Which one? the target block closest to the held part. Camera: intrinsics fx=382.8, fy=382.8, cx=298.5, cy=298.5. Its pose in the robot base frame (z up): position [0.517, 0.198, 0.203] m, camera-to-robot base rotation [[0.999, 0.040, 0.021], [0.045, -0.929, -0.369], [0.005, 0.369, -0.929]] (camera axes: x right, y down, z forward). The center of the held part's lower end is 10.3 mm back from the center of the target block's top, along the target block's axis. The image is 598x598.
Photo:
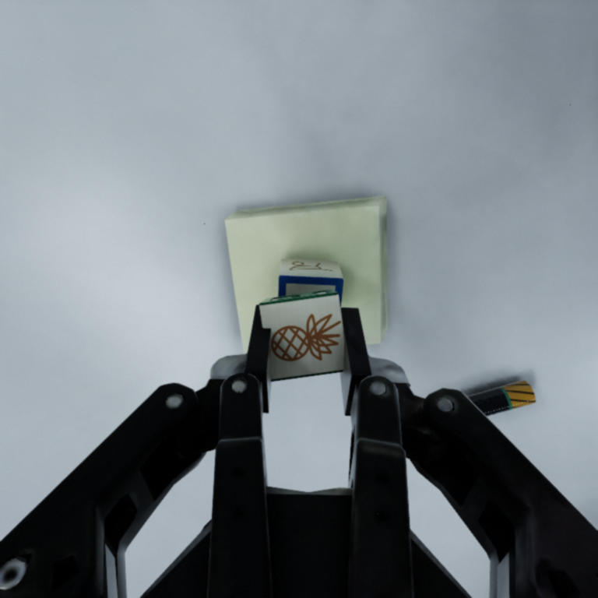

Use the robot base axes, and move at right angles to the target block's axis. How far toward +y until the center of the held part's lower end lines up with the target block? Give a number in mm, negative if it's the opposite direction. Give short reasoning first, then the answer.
Move to the right ≈ 3.2 mm, along [0.99, 0.10, 0.00]
Move away from the viewer ≈ -4.9 mm, along [0.10, -0.99, 0.00]
y: 3.2 × 0.1 + -4.9 × -0.99 = 5.2 mm
So: 5.2

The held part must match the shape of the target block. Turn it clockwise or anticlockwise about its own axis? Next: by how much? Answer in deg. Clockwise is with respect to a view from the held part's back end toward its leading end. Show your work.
Across its leading end, its midline runs from [270, 331] to [336, 322]
Matched to the target block, that would run from [270, 325] to [336, 328]
So it's rolled about 11° anticlockwise
So: Clockwise, 11°

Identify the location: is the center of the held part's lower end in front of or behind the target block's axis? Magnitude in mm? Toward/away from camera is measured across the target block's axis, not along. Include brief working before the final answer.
Leading end at [303, 326], target block at [309, 307]
Gap along the axis ≈ 10.3 mm
Pushed straight on, it lands at [303, 317]
Its miss has a component of 9.6 px away from the viewer
Scale that way ≈ 1.96 px/mm
Offset = 9.6 / 1.96 = 4.9 mm
So: Behind, 4.9 mm

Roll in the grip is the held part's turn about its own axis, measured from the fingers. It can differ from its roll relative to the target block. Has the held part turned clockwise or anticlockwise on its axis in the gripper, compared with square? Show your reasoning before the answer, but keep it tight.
Across its leading end, its midline runs from [270, 331] to [336, 322]
Square in the fingers, that would run from [270, 326] to [336, 327]
So it's rolled about 9° anticlockwise
So: Anticlockwise

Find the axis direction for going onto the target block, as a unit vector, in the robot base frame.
[0.00, 0.00, -1.00]

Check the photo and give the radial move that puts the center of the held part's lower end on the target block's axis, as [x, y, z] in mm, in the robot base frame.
[2.7, 5.2, 0.0]

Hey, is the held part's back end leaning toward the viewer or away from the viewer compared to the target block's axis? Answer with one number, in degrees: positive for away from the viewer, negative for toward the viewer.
-18

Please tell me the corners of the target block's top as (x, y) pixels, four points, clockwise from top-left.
[278, 275], [343, 278], [338, 336], [277, 334]

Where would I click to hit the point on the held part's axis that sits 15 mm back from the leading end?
[303, 331]

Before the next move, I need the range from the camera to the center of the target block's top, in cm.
17.8 cm
